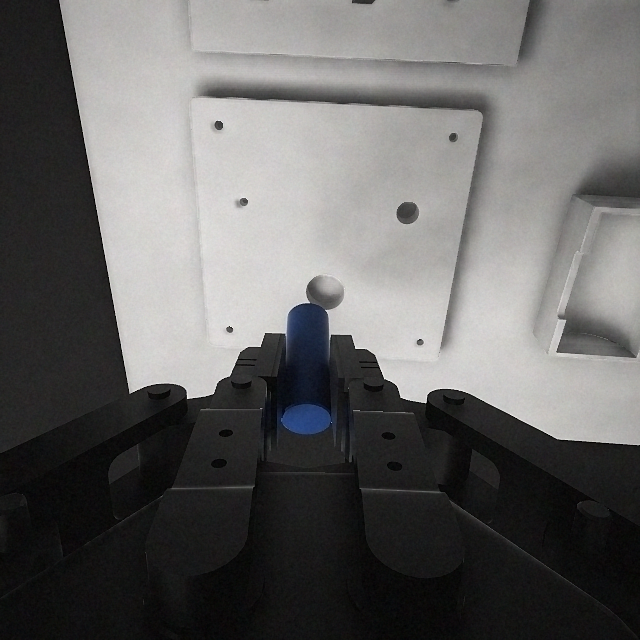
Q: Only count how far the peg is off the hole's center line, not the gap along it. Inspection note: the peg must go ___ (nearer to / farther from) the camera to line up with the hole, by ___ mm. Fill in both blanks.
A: Farther from, 1.1 mm
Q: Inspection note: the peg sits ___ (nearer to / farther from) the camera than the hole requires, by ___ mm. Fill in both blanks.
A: Nearer to, 1.1 mm
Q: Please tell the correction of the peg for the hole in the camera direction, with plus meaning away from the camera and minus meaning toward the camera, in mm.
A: +1.1 mm
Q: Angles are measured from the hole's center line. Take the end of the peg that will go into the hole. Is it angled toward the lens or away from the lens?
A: Toward the lens
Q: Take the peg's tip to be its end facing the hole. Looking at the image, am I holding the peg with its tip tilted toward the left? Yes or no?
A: Yes
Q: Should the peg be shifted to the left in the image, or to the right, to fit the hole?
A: It should be shifted to the right.
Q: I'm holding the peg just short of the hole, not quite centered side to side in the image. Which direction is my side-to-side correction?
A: Rightward.
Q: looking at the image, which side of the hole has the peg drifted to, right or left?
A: left
